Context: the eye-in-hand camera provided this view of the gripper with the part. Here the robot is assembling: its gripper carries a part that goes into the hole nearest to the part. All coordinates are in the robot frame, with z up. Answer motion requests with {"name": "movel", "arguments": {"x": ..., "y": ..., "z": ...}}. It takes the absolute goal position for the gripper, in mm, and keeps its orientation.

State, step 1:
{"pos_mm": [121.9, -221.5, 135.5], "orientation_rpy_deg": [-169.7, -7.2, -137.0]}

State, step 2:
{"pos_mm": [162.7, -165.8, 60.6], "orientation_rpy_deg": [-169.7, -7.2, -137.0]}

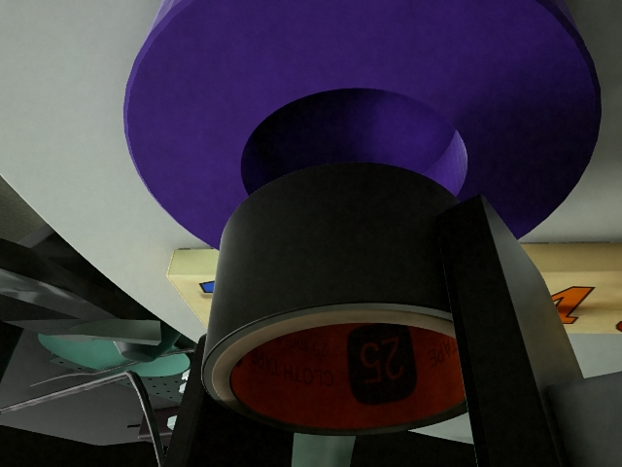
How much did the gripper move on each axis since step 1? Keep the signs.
[40.8, 55.7, -74.9]
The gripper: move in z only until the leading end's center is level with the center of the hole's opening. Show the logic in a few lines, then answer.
Now at [162.7, -165.8, 60.6]
Move by [0.0, 0.0, -19.6]
x: 162.7 + 0.0 = 162.7
y: -165.8 + 0.0 = -165.8
z: 60.6 - 19.6 = 41.0
Final answer: {"name": "movel", "arguments": {"x": 162.7, "y": -165.8, "z": 41.0}}
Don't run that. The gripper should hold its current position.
{"name": "movel", "arguments": {"x": 162.7, "y": -165.8, "z": 60.6}}
